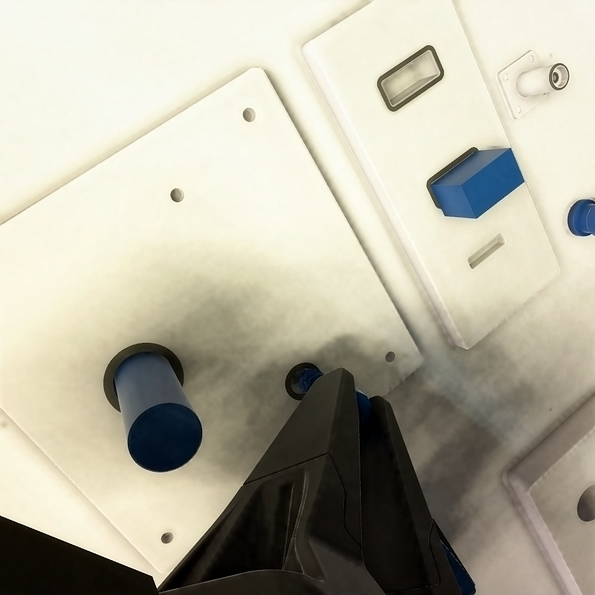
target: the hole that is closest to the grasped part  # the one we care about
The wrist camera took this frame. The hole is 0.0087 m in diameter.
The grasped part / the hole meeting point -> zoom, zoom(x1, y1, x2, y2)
zoom(260, 330, 360, 430)
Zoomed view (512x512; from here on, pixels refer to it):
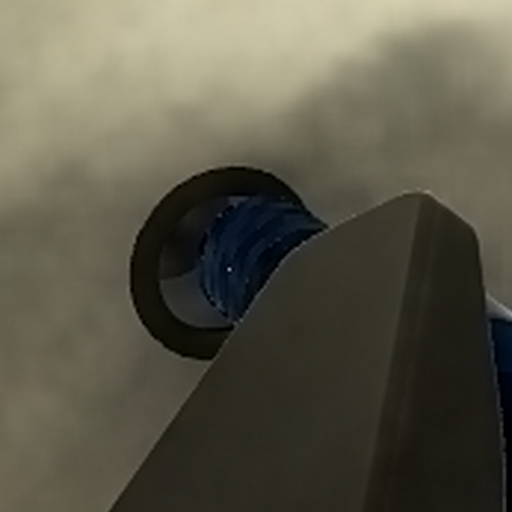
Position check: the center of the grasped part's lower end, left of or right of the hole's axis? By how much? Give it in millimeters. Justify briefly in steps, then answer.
Leading end at [255, 254], hole at [224, 264]
Gap along the axis ≈ 2.2 mm
Pushed straight in, it lands at [242, 242]
Its miss has a component of 17.7 px right
Scale that way ≈ 14.94 px/mm
Offset = 17.7 / 14.94 = 1.2 mm
Answer: right, 1.2 mm
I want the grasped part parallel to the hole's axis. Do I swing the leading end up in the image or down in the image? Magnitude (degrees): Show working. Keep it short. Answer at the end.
Leading end at [255, 254]
10 mm back along its center line: [323, 310]
If it were straight, that would be at [321, 308]
The difference has a component of 1.4 px down in the image
At about 16.24 px/mm, that's 1.4 / 16.24 = 0.1 mm
Its back end leans asin(0.1 / 10) = 1° that way, so its leading end points up in the image
Answer: down, 1 deg
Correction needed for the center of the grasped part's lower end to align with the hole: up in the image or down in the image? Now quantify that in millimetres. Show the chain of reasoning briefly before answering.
Leading end at [255, 254], hole at [224, 264]
Gap along the axis ≈ 2.2 mm
Pushed straight in, it lands at [242, 242]
Its miss has a component of 19.1 px up in the image
Scale that way ≈ 15.29 px/mm
Offset = 19.1 / 15.29 = 1.2 mm
Answer: down, 1.2 mm
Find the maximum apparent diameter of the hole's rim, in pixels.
142 px
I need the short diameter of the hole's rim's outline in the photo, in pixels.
122 px
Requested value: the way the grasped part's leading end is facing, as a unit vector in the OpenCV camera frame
[-0.38, -0.19, 0.91]
